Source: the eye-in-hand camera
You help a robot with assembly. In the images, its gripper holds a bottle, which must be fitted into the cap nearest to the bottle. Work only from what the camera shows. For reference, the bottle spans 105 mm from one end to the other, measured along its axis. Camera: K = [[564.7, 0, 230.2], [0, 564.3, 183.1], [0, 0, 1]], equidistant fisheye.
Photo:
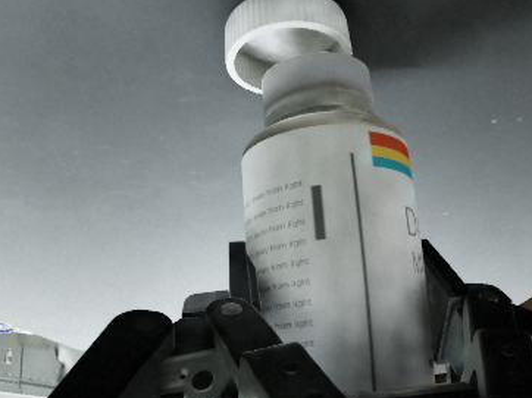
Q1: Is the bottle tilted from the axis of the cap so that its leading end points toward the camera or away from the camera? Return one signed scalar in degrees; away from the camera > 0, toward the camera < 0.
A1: -5
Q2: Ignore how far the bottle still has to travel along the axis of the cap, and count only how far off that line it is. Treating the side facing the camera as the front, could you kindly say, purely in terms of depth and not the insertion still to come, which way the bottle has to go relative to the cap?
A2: Toward the front
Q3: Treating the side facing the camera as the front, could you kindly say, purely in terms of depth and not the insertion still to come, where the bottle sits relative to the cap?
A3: Behind it
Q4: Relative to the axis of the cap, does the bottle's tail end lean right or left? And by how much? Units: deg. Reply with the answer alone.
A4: 0°
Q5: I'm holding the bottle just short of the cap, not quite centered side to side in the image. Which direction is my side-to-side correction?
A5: Leftward.
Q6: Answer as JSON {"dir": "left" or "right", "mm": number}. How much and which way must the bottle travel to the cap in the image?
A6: {"dir": "left", "mm": 7.6}
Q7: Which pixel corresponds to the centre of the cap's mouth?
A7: [289, 62]
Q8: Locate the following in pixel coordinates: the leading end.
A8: [315, 80]
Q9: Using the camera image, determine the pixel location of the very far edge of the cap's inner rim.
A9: [293, 92]
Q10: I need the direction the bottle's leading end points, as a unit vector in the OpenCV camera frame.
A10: [-0.04, -0.94, 0.33]
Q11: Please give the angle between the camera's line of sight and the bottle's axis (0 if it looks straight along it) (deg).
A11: 61
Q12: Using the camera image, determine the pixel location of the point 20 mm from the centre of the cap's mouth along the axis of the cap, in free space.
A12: [294, 117]
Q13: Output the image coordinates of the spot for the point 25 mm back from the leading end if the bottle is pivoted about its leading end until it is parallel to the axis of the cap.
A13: [323, 150]
